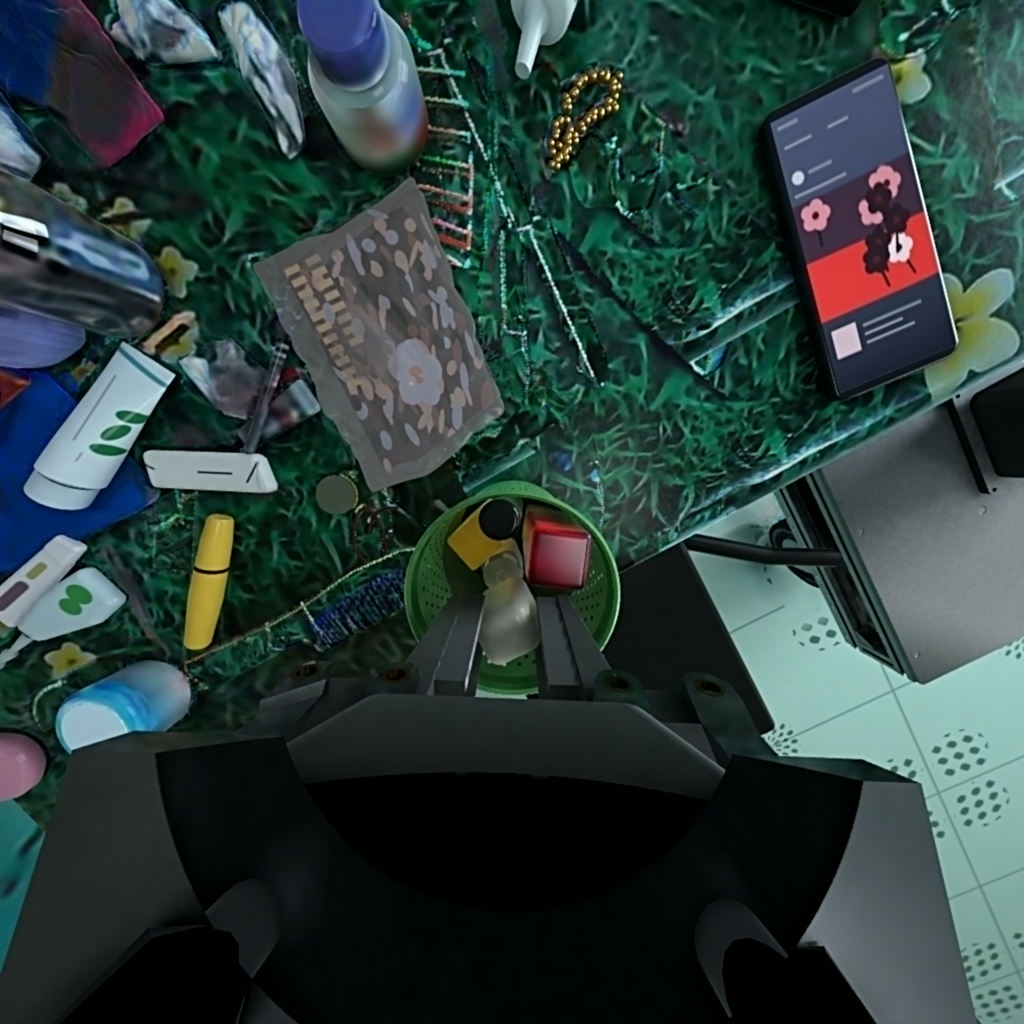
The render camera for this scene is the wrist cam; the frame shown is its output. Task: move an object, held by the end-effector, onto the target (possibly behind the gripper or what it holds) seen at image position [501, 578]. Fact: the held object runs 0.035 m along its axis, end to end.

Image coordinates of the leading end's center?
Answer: (509, 602)
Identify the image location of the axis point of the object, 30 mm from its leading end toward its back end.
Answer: (507, 632)
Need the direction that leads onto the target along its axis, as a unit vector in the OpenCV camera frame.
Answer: [0.01, -0.16, 0.99]
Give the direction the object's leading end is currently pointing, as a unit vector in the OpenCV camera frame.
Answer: [0.01, -0.11, 0.99]
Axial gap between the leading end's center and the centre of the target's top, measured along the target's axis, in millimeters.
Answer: 32 mm
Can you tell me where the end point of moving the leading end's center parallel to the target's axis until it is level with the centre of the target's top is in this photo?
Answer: (510, 578)
